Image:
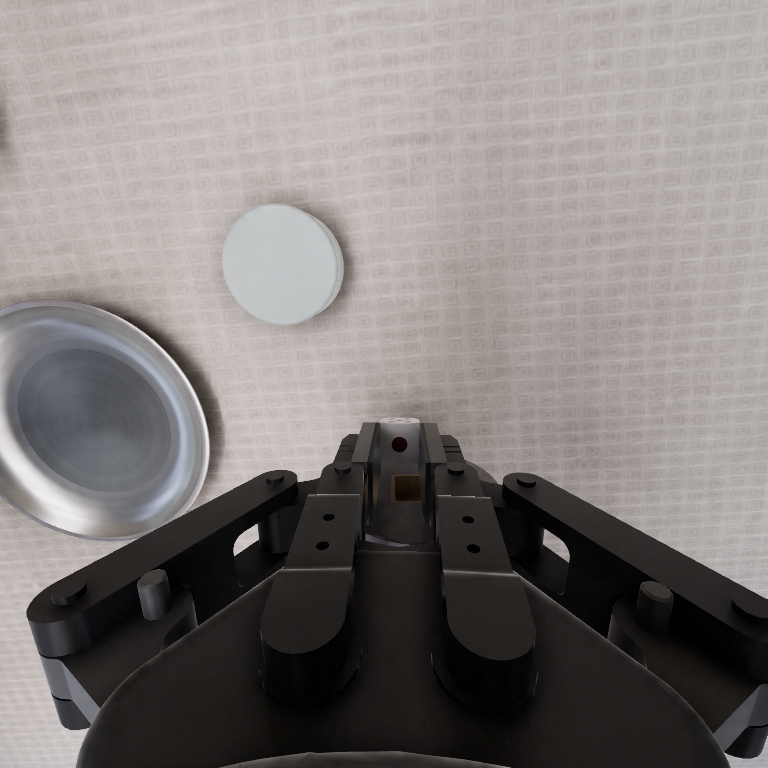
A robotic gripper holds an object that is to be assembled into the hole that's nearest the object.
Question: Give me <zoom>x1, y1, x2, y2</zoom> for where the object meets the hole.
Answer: <zoom>320, 350, 480, 510</zoom>
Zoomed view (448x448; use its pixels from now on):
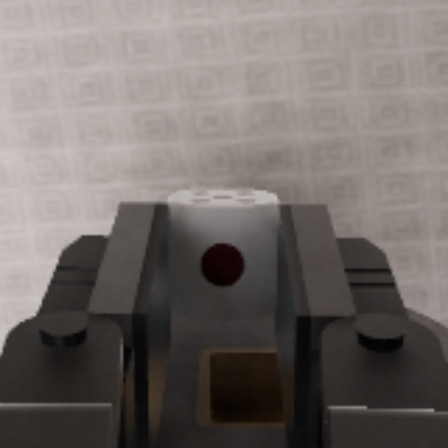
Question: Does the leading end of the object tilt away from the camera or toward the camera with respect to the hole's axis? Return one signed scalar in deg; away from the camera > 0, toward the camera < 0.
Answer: -12
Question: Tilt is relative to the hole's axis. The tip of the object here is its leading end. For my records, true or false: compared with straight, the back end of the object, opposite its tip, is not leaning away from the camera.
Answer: False
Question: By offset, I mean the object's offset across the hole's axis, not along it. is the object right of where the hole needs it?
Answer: no
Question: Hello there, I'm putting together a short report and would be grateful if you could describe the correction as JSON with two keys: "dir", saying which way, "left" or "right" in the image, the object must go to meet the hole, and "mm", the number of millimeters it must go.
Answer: {"dir": "right", "mm": 7.2}
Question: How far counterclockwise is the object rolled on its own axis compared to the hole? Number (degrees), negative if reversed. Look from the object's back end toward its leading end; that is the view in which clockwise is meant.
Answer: 0
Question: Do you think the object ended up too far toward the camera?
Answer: No
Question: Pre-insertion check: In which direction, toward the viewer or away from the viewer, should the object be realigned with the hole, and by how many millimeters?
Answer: Toward the viewer, 8.1 mm
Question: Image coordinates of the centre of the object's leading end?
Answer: (223, 307)
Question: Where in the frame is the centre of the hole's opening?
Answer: (273, 385)
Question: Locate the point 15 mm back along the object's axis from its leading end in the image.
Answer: (222, 206)
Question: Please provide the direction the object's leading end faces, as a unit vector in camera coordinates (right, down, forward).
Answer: [0.01, 1.00, 0.08]
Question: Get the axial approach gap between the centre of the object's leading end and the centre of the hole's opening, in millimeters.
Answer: 8.1 mm
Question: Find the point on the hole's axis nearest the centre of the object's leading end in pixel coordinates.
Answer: (273, 334)
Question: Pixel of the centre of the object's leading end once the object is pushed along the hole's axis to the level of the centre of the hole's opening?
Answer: (224, 356)
